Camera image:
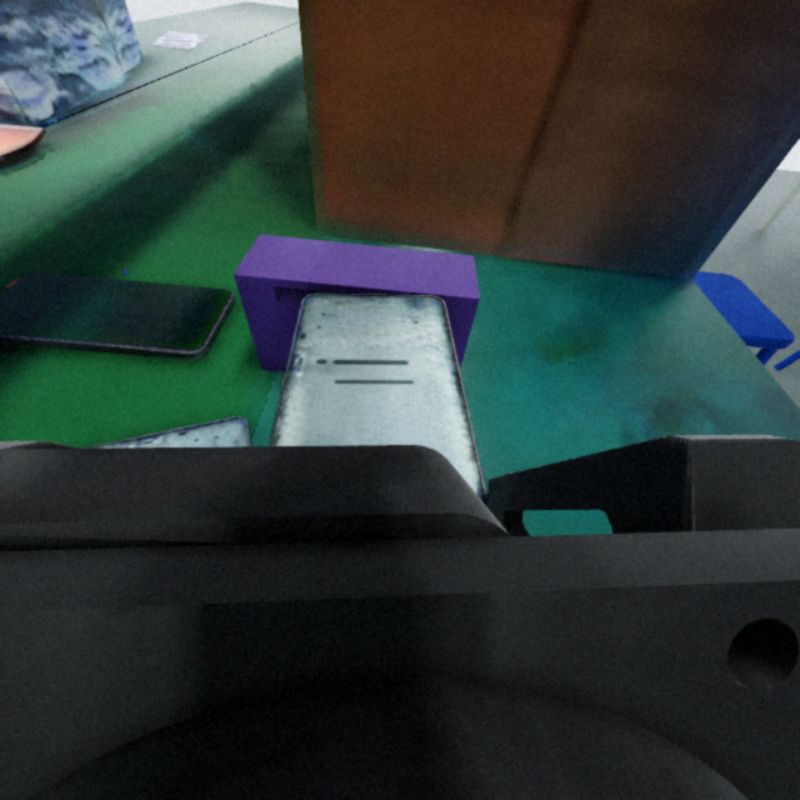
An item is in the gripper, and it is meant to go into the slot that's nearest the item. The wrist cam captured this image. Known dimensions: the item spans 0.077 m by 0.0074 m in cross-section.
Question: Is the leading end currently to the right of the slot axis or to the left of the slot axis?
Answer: Right
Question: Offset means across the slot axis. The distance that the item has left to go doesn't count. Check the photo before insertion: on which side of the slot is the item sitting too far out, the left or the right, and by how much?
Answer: The right, 17 mm
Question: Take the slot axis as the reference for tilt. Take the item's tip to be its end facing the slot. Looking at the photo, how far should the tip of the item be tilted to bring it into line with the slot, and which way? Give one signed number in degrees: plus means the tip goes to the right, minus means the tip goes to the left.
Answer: 5°
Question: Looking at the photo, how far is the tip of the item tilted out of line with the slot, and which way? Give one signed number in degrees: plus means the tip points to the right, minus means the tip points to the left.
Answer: -5°
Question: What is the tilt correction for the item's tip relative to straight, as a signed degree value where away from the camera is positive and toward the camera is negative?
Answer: -2°
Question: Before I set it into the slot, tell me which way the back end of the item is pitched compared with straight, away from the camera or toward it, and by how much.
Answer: Toward the camera by 2°
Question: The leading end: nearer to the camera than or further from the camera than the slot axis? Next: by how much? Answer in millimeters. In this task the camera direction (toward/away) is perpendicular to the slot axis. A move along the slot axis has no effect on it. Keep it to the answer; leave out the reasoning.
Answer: Nearer, 11 mm
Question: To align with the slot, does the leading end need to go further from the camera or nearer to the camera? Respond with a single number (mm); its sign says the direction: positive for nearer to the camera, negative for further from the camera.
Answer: -11
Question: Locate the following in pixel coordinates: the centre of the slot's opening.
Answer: (343, 300)
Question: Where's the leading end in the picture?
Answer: (374, 299)
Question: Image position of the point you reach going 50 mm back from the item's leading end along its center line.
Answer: (374, 360)
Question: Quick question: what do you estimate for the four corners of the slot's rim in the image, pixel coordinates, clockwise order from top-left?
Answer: (273, 286), (412, 300), (411, 314), (276, 301)
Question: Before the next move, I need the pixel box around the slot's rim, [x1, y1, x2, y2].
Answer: [273, 286, 412, 314]
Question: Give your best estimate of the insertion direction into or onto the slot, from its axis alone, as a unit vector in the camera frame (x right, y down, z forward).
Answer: [0.06, -0.76, 0.65]
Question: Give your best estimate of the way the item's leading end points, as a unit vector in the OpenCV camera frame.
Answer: [-0.04, -0.75, 0.66]
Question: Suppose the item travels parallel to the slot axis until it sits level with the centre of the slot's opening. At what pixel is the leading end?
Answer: (376, 292)
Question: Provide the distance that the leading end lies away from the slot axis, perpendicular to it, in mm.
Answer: 20 mm
